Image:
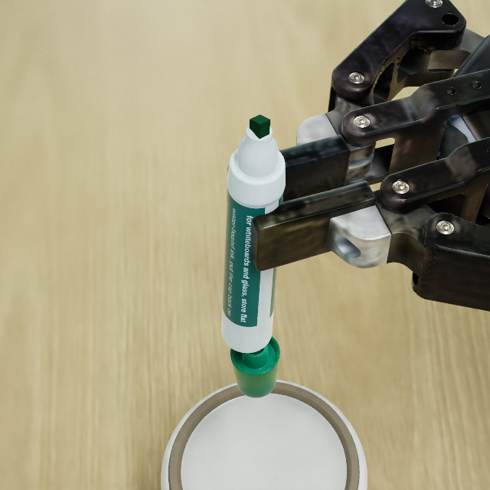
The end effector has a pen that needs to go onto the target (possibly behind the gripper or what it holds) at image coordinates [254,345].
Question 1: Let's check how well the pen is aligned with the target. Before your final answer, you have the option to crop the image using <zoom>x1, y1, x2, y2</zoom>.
<zoom>180, 280, 290, 390</zoom>
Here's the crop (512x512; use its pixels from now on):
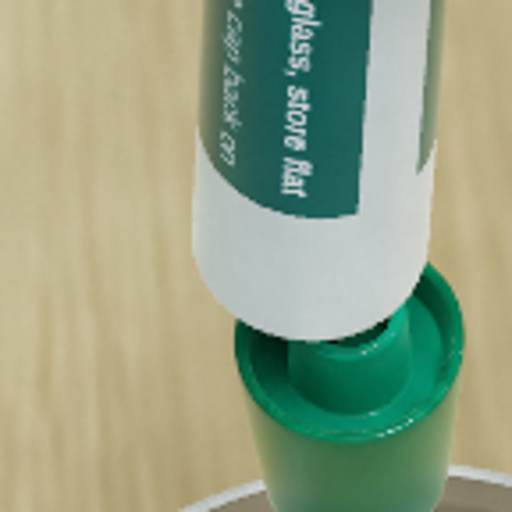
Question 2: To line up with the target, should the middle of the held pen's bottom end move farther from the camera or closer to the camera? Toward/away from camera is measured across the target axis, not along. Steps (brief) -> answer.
Leading end at [309, 241], target at [348, 305]
Gap along the axis ≈ 13.2 mm
Pushed straight on, it lands at [314, 324]
Its miss has a component of 17.5 px closer to the camera
Scale that way ≈ 11.14 px/mm
Offset = 17.5 / 11.14 = 1.6 mm
Final answer: farther
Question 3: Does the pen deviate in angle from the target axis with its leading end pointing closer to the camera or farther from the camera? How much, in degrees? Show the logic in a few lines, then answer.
Leading end at [309, 241]
30 mm back along its center line: [323, 22]
If it were straight, that would be at [298, 33]
The difference has a component of 10.1 px farther from the camera
At about 11.81 px/mm, that's 10.1 / 11.81 = 0.9 mm
Its tail end leans asin(0.9 / 30) = 2° that way, so its leading end points closer to the camera
Final answer: 2° closer
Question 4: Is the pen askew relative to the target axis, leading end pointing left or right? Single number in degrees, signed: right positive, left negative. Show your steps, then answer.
Leading end at [309, 241]
30 mm back along its center line: [323, 22]
If it were straight, that would be at [298, 33]
The difference has a component of 25.7 px right
At about 13.85 px/mm, that's 25.7 / 13.85 = 1.9 mm
Its tail end leans asin(1.9 / 30) = 4° that way, so its leading end points left
Final answer: -4
